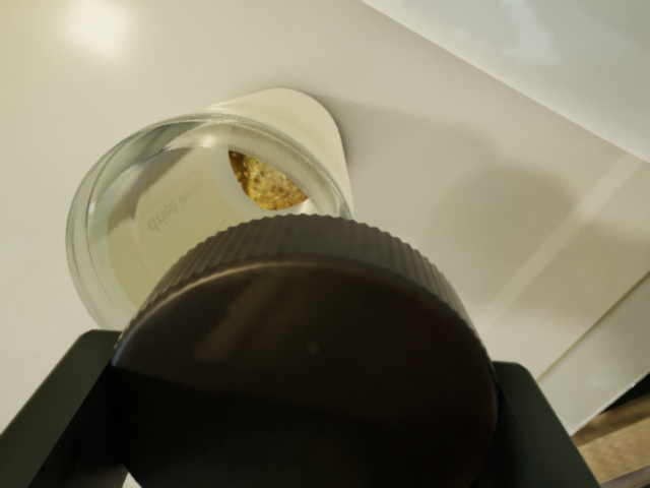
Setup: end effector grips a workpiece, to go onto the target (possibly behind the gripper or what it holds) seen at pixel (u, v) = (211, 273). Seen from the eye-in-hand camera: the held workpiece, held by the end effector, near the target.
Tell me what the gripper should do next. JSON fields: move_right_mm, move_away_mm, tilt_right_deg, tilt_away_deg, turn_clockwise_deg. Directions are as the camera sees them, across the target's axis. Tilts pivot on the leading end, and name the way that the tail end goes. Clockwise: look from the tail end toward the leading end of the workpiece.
{"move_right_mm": -17.9, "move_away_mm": -9.2, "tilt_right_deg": 0, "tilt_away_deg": -1, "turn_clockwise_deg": 0}
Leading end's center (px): [306, 366]
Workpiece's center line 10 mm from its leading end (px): [302, 416]
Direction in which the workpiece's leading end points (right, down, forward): [0.01, -0.40, 0.92]
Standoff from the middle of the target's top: 4.5 mm
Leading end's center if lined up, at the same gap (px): [203, 288]
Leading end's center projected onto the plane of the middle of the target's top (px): [307, 348]
